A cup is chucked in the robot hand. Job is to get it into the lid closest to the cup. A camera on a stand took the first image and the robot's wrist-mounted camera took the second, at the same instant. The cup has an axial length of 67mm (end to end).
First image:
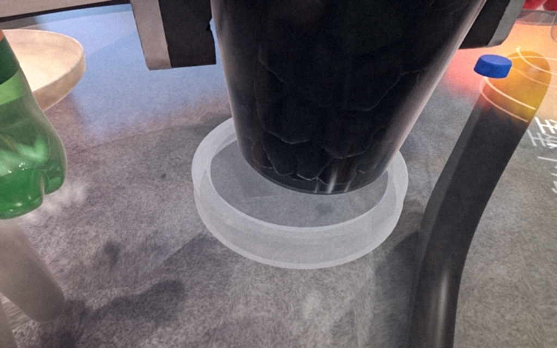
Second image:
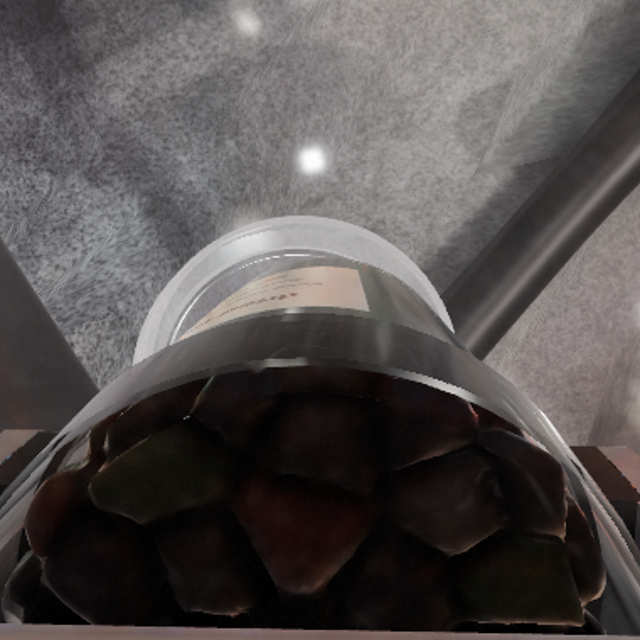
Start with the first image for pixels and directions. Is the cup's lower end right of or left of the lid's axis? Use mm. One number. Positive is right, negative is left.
4.5
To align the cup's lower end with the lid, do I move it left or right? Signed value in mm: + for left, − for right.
4.5
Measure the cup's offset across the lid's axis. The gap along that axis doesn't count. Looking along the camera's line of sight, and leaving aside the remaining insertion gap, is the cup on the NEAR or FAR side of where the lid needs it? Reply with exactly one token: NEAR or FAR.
FAR
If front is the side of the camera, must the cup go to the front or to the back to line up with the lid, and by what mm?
To the front, 5.7 mm.
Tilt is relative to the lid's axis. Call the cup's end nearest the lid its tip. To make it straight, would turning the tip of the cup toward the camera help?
Yes
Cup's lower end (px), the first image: (314, 139)
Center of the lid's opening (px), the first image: (299, 155)
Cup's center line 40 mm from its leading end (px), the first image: (334, 11)
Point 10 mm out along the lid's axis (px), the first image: (300, 129)
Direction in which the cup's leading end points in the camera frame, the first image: [-0.05, 0.70, 0.71]
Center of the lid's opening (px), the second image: (297, 390)
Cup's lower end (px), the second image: (327, 379)
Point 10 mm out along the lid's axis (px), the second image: (292, 410)
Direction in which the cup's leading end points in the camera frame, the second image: [-0.02, -0.14, 0.99]
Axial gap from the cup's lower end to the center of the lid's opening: 2.9 mm
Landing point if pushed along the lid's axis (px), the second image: (327, 374)
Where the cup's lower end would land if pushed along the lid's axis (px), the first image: (313, 146)
